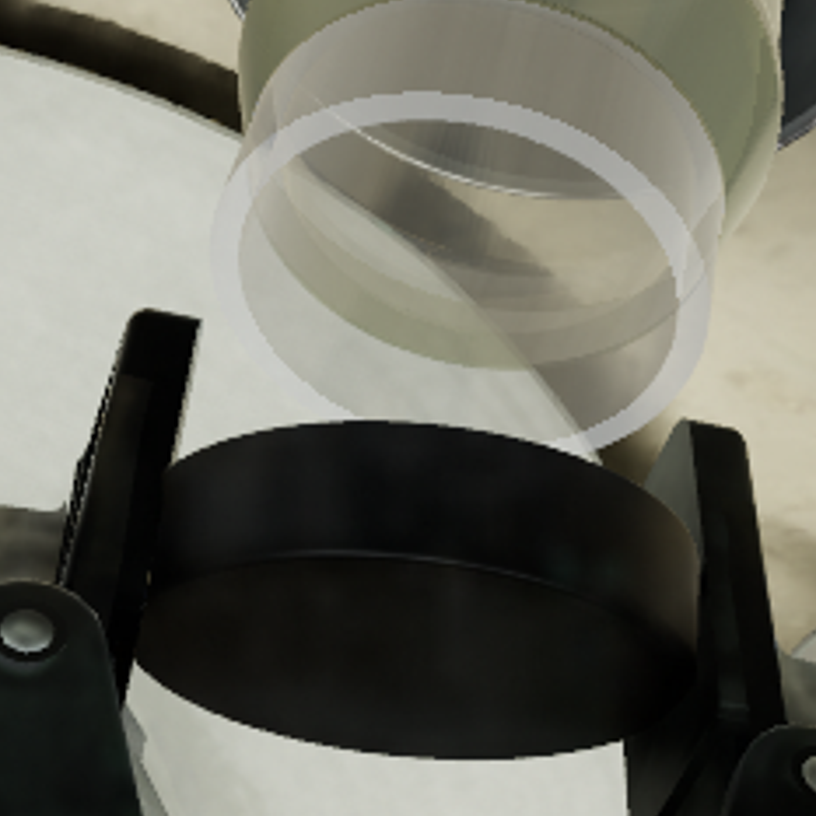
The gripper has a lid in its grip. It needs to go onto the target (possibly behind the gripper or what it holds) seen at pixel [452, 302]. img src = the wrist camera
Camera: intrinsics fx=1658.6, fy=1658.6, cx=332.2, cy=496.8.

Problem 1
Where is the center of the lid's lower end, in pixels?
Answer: (413, 554)
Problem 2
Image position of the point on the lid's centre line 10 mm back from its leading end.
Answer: (404, 658)
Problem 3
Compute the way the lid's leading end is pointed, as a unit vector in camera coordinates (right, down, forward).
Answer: [0.11, -0.89, 0.44]
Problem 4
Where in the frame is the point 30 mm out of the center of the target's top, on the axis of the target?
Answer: (369, 602)
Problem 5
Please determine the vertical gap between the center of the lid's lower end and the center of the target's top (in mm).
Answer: 6.4 mm
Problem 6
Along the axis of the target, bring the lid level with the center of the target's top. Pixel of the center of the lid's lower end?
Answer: (428, 500)
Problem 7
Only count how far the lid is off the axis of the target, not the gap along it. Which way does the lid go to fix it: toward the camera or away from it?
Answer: Toward the camera, 25.6 mm.
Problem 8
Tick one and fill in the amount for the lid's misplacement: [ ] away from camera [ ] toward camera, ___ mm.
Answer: Away from camera, 25.6 mm
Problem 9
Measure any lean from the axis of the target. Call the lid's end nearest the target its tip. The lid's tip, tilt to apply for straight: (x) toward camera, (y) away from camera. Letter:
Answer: y
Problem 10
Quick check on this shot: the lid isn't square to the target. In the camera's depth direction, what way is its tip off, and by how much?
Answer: Toward the camera, 11°
